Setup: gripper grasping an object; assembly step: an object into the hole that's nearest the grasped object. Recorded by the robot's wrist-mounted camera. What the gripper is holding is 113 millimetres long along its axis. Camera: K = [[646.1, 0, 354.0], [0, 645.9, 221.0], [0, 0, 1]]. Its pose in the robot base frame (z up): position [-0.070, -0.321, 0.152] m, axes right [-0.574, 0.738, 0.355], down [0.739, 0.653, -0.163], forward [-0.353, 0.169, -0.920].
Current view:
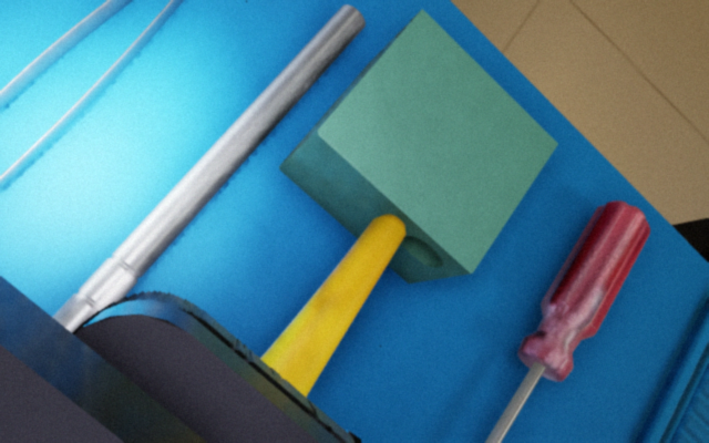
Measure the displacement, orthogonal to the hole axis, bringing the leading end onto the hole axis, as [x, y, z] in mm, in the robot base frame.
[0.0, 10.1, -4.9]
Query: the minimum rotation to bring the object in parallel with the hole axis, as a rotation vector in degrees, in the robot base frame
[0, 1, 0]
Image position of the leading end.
(394, 221)
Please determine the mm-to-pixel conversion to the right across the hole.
4.6
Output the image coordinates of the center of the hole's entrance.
(421, 251)
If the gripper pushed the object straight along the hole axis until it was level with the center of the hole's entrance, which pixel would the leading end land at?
(397, 217)
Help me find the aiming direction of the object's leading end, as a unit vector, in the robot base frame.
[-1.00, 0.00, -0.02]
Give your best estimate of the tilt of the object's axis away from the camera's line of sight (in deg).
66°
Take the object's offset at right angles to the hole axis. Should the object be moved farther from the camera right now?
Yes
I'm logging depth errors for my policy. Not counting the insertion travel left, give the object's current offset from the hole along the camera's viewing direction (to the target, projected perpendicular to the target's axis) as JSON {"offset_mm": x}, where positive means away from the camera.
{"offset_mm": -7}
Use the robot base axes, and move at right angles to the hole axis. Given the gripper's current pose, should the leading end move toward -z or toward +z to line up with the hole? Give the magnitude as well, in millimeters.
-z, 5 mm
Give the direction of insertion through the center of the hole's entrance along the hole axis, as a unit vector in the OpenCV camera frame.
[0.57, -0.74, 0.35]
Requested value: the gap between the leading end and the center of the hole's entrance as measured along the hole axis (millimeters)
1 mm
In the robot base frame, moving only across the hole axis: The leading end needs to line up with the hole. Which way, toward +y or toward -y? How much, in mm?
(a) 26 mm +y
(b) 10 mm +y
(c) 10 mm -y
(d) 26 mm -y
b
